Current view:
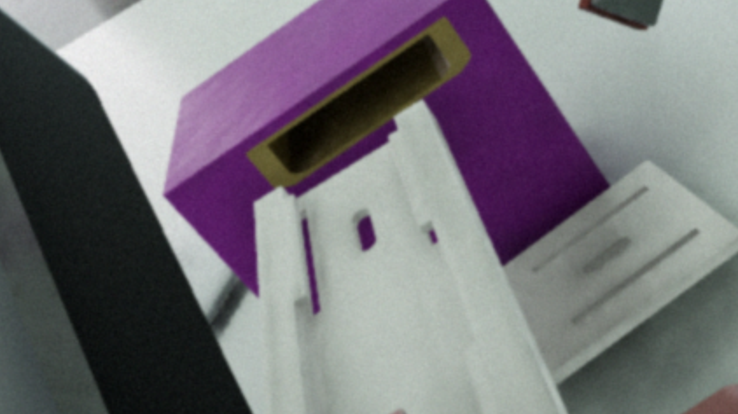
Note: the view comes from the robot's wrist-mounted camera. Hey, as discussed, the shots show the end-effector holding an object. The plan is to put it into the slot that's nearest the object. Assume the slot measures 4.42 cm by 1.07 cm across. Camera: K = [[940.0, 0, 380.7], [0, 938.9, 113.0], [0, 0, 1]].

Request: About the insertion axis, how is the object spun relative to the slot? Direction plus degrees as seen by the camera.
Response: CW 3°
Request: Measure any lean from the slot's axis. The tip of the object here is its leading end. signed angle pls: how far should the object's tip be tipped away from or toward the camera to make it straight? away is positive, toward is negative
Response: +4°
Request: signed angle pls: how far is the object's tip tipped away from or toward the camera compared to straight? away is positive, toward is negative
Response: -4°
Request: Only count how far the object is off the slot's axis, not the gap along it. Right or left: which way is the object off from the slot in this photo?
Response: It's off to the left.
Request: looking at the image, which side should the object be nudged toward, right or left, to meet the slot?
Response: right
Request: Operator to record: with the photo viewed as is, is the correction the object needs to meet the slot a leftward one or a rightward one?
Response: Rightward
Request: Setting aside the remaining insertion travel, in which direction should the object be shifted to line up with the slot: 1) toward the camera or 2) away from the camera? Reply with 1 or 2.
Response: 1
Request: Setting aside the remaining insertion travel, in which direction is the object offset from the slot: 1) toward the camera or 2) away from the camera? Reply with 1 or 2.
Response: 2
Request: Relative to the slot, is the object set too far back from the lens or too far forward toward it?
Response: Too far back from the lens, 1.5 mm.
